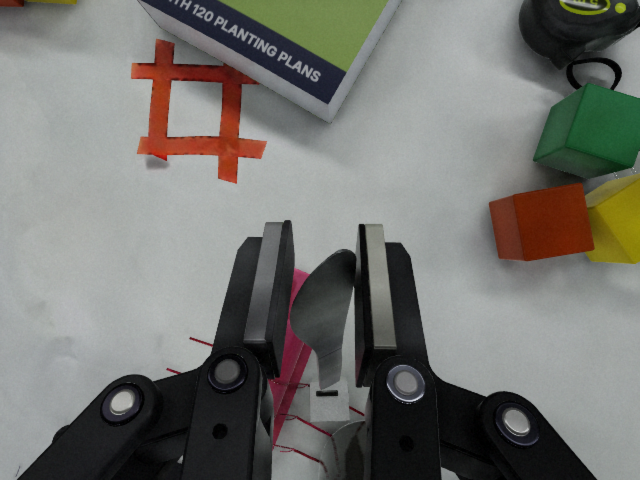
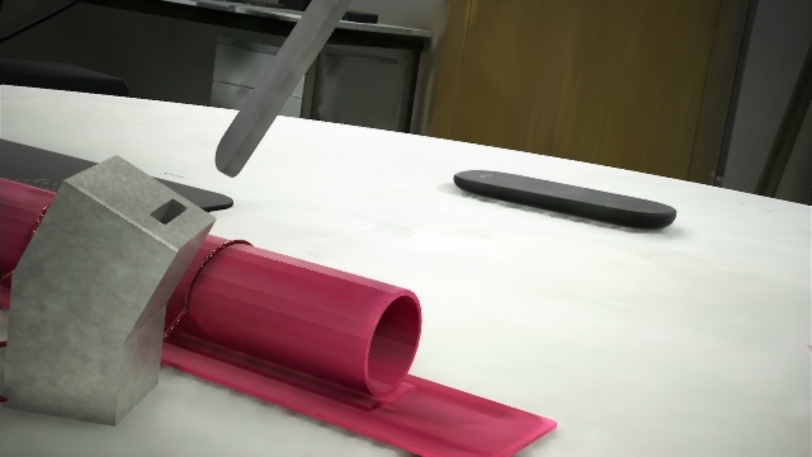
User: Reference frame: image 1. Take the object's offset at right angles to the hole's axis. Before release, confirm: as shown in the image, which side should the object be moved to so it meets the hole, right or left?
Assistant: Left
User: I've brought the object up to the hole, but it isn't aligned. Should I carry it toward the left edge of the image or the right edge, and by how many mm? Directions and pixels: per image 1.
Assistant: The left edge, 2 mm
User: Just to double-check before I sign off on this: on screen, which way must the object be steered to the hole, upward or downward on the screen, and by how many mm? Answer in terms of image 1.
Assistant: Downward, 5 mm
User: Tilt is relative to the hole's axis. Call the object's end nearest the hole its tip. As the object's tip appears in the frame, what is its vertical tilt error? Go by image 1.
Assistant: Tip tilted down
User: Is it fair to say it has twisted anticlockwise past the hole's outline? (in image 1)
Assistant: Yes
